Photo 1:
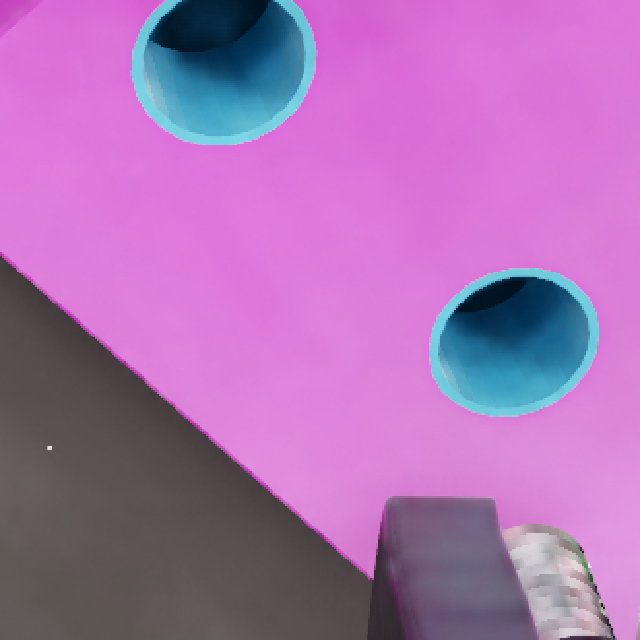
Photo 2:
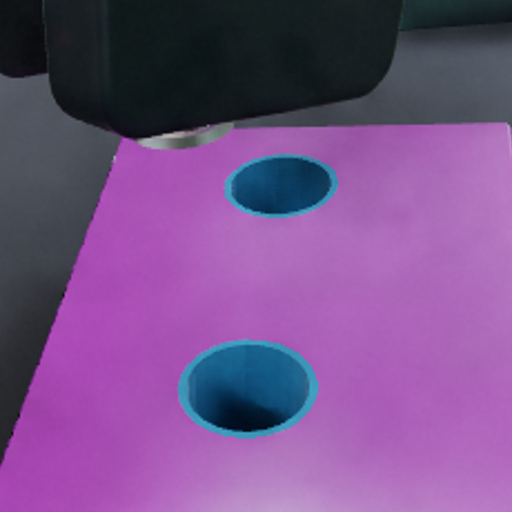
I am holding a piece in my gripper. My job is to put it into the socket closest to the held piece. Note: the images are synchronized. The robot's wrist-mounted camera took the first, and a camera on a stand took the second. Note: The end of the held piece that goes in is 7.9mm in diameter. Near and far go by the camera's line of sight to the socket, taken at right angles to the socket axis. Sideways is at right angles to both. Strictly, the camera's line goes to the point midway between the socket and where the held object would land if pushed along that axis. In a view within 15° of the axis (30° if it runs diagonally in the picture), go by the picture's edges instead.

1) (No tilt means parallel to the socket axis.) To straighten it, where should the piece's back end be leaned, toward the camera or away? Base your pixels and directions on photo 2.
It should be leaned toward the camera.
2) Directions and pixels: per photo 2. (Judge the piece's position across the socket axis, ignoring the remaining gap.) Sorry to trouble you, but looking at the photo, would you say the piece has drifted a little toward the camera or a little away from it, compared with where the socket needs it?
away
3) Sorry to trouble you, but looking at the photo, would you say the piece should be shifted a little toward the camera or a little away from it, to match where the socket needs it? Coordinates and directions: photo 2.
toward
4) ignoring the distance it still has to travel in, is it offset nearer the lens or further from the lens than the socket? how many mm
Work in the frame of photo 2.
further from the lens, 3 mm
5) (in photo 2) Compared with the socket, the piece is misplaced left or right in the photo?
Left
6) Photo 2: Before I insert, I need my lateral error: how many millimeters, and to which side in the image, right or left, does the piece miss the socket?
5 mm, left
